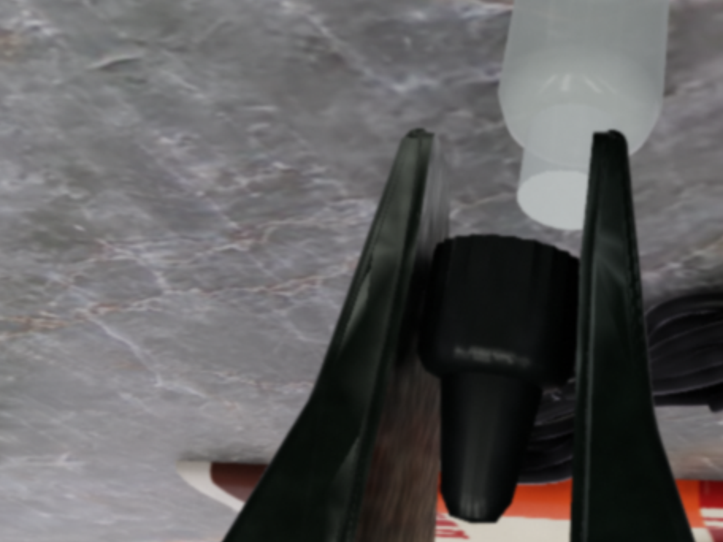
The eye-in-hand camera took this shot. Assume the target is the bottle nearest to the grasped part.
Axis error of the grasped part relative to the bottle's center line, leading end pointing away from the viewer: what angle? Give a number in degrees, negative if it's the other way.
-14
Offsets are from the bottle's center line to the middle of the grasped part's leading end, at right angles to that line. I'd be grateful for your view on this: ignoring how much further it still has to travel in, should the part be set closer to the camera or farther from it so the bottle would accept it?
farther
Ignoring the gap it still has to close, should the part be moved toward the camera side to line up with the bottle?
No
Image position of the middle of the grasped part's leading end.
(509, 260)
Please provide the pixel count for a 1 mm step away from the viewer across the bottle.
5.0
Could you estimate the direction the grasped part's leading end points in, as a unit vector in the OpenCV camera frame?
[0.14, -0.95, 0.29]
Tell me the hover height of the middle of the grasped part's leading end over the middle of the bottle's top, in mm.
15.3 mm
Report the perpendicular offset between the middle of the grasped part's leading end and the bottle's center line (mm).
11.5 mm
